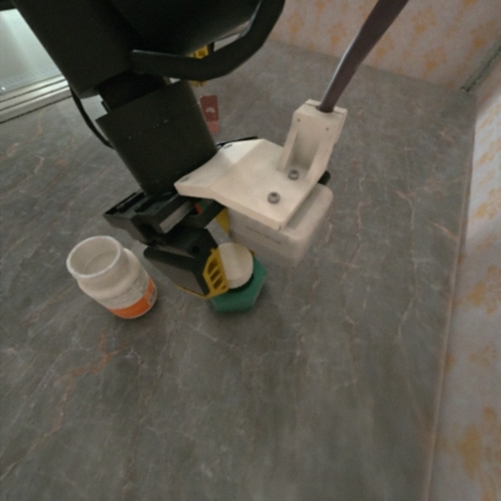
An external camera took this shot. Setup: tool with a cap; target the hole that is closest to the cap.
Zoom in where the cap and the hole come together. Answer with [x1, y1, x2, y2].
[180, 230, 280, 330]
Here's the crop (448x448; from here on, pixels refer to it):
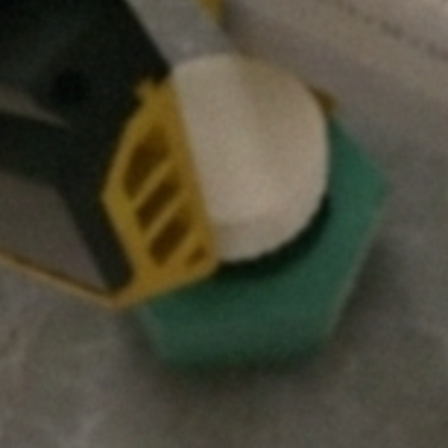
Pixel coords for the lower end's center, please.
(228, 171)
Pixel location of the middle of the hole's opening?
(236, 191)
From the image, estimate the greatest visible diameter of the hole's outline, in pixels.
194 px
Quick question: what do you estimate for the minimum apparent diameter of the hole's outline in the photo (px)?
171 px
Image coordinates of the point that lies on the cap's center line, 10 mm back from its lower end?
(225, 146)
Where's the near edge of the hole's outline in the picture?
(237, 282)
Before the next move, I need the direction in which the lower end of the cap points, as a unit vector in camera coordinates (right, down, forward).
[0.00, 0.58, 0.82]
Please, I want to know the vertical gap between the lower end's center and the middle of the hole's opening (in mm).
6.8 mm
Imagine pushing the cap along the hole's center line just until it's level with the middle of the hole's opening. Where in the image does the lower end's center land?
(229, 186)
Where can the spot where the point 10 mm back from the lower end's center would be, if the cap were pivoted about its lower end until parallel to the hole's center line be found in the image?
(228, 147)
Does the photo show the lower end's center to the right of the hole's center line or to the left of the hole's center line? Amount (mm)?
left, 1.6 mm
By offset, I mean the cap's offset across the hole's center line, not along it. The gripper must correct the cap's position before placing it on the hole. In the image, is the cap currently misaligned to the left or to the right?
To the left
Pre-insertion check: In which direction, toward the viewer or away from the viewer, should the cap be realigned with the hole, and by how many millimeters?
Toward the viewer, 1.1 mm
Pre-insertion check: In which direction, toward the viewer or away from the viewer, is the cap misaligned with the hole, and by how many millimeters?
Away from the viewer, 1.1 mm
